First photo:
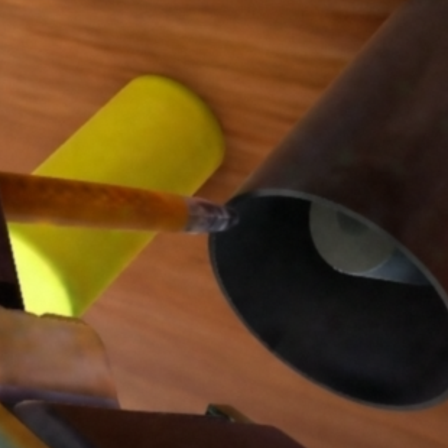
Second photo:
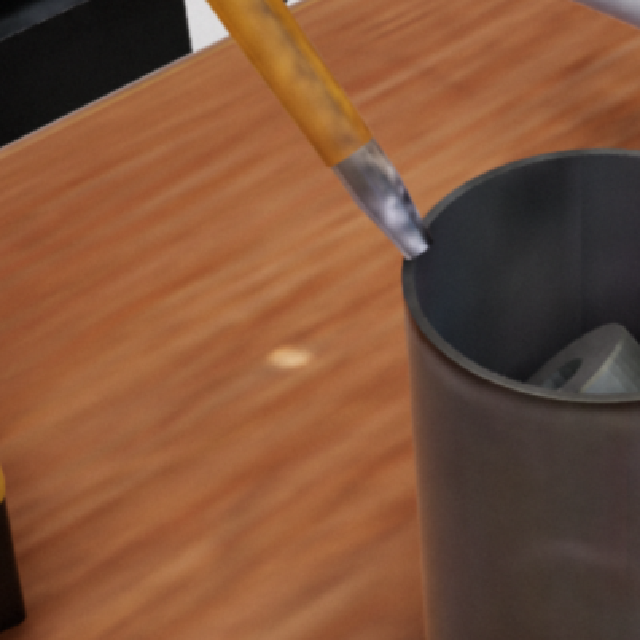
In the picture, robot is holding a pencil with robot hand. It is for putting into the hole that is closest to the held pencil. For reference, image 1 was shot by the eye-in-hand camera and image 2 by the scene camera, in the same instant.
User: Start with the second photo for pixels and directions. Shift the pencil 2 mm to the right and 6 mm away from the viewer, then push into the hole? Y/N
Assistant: No. Swing the pencil's back end 7 degrees to the left, pivoting on its leading end. Then make that move, and slide it straight in.
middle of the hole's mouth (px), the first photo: (354, 215)
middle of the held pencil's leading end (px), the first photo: (230, 218)
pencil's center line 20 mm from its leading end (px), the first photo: (139, 210)
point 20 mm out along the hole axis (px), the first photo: (268, 198)
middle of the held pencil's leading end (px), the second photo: (420, 250)
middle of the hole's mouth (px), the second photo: (557, 379)
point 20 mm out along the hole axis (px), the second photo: (439, 246)
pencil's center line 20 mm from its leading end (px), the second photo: (311, 95)
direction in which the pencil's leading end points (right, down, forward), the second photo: [0.57, 0.80, 0.21]
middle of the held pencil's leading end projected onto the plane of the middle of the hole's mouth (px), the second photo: (555, 401)
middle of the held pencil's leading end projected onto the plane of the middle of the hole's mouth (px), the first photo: (326, 236)

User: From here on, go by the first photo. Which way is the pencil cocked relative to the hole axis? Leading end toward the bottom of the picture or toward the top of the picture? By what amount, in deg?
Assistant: 3 degrees up

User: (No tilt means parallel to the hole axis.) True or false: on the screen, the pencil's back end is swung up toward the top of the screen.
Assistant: False
